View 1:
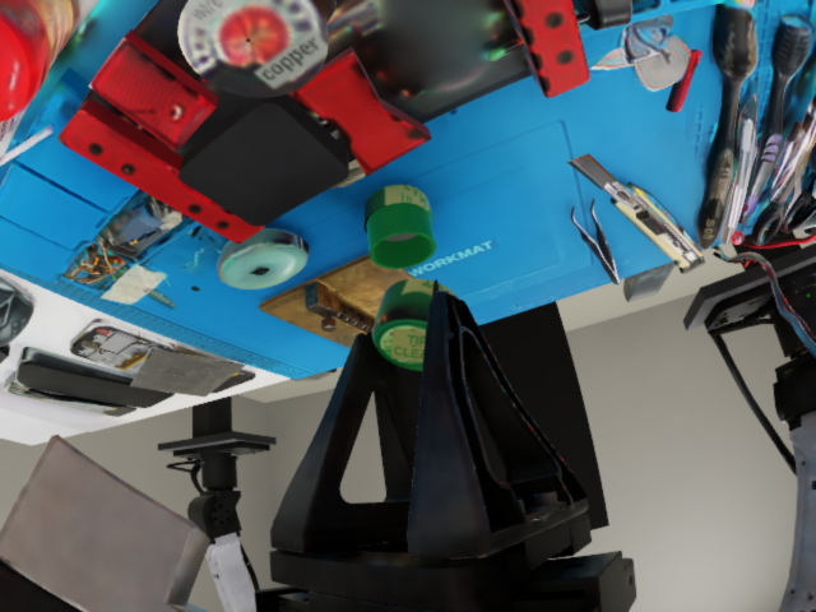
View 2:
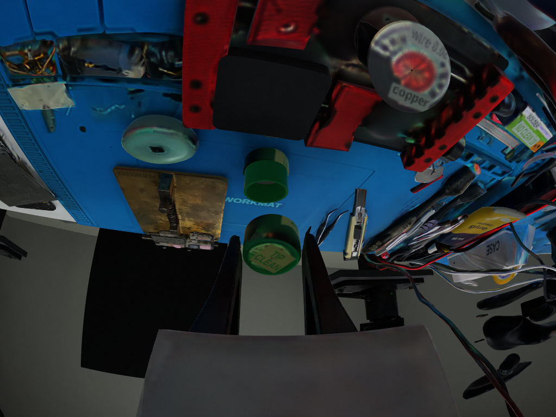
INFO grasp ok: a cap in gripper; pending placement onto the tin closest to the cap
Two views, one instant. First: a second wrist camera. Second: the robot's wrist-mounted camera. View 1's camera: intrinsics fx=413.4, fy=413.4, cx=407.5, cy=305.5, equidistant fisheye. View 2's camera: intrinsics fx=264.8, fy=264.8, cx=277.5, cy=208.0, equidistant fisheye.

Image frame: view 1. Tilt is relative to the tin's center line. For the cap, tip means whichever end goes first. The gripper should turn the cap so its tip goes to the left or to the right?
So the tip goes to the left.
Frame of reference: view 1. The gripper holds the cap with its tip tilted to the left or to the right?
The tip is tilted to the right.
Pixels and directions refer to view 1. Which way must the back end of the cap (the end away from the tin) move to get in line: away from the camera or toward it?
Away from the camera
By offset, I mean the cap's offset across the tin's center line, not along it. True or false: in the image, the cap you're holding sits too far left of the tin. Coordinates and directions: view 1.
False
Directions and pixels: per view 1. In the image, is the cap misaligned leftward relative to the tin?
No
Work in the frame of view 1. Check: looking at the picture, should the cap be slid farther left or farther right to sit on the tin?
Farther left
